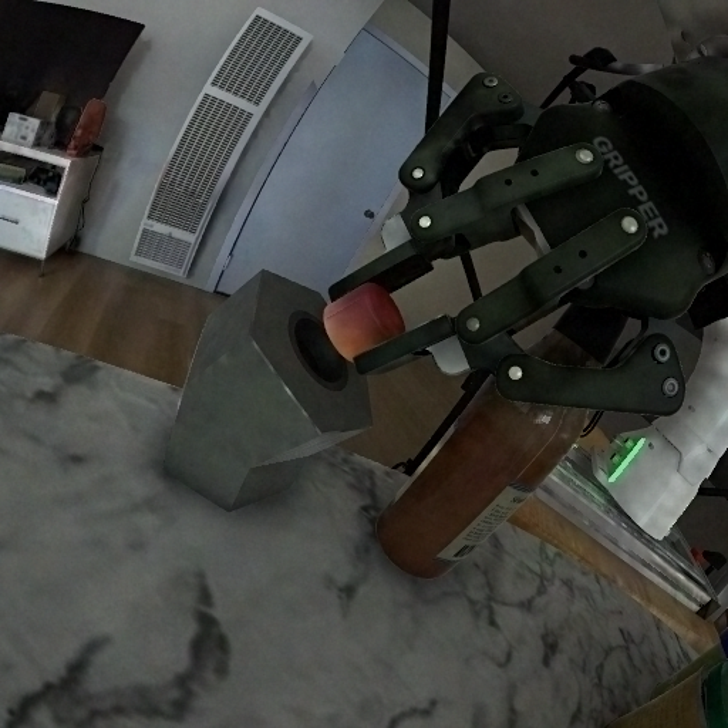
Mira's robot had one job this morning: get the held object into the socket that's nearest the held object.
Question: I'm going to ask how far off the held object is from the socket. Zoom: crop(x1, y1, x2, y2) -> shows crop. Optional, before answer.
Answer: crop(260, 240, 440, 420)
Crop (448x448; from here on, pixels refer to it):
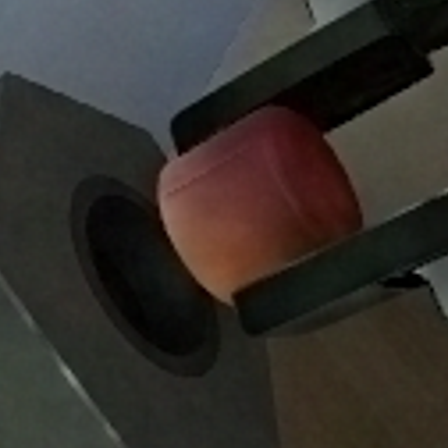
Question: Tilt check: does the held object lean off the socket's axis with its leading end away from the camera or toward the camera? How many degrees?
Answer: away, 5°
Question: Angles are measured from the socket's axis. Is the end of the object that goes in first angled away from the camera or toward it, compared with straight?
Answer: away
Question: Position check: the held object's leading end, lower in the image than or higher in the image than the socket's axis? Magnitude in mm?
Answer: higher, 0.2 mm
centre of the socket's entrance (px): (149, 273)
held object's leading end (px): (212, 233)
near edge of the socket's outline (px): (110, 298)
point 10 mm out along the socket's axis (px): (200, 242)
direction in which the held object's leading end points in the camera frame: [-0.80, 0.40, 0.45]
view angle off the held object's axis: 63°
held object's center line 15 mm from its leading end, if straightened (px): (294, 183)
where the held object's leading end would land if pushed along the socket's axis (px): (150, 271)
